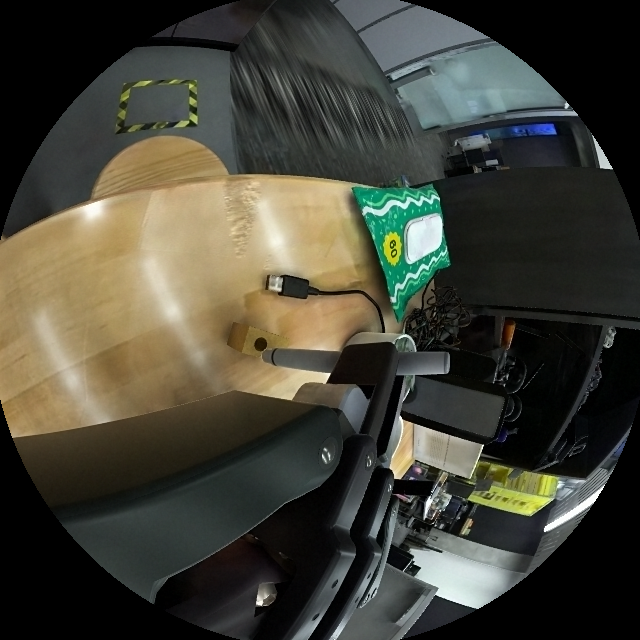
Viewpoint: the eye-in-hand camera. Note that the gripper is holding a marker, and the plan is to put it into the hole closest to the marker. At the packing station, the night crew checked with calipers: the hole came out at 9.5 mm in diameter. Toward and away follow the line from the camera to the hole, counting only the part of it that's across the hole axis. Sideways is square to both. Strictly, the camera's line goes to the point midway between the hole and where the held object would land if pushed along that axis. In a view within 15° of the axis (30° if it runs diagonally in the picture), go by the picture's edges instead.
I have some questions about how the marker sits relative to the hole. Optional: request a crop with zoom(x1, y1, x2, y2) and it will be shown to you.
zoom(210, 310, 310, 410)
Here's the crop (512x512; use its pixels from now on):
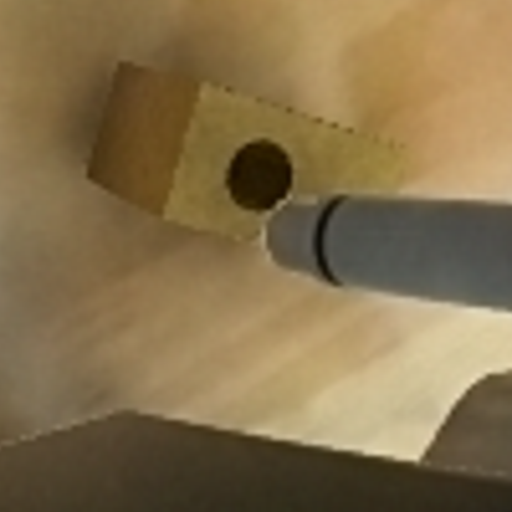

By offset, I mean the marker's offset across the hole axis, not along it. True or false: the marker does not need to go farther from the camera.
False

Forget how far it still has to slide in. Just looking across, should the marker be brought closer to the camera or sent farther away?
farther away
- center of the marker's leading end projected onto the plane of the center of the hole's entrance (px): (227, 220)
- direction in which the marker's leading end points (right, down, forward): [-0.80, 0.06, 0.60]
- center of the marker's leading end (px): (256, 233)
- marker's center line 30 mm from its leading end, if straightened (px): (394, 294)
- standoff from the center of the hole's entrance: 8 mm

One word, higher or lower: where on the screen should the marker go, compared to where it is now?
higher
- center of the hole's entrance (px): (260, 176)

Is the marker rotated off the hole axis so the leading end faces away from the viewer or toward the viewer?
toward

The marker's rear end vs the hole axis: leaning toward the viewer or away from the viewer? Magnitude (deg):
away, 7°
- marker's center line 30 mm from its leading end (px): (439, 248)

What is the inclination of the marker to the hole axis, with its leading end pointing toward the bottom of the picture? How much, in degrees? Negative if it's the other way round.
+11
